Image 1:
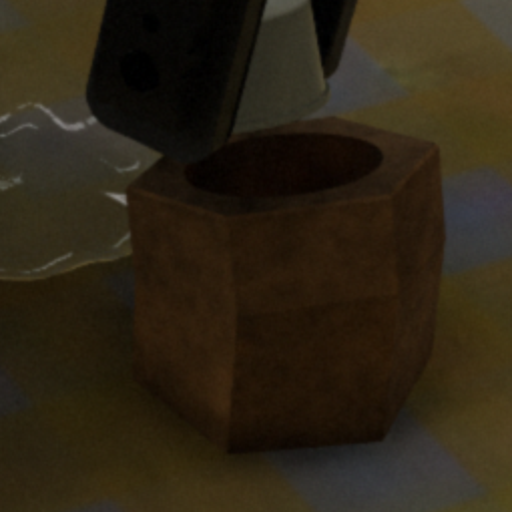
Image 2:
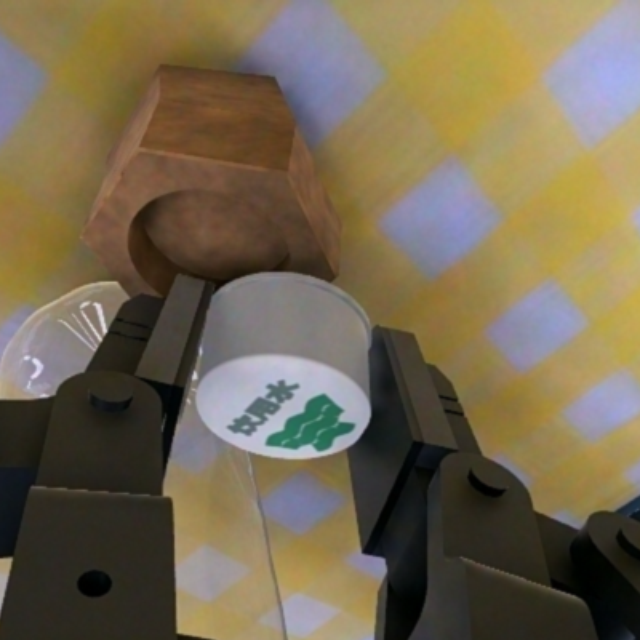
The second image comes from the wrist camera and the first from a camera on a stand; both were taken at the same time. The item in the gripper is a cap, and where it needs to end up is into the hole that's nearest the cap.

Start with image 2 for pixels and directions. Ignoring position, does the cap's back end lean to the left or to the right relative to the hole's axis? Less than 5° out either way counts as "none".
none
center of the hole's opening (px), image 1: (283, 164)
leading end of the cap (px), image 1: (231, 105)
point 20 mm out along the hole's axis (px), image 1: (272, 45)
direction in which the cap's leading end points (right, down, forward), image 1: [0.09, 0.94, 0.33]
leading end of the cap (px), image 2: (286, 332)
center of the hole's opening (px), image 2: (209, 257)
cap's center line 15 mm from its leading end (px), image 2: (277, 399)
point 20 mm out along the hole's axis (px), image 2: (189, 332)
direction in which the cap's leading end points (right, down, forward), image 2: [0.09, -0.77, 0.63]
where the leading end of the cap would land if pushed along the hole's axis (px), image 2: (294, 275)
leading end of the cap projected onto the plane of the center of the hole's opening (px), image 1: (240, 198)
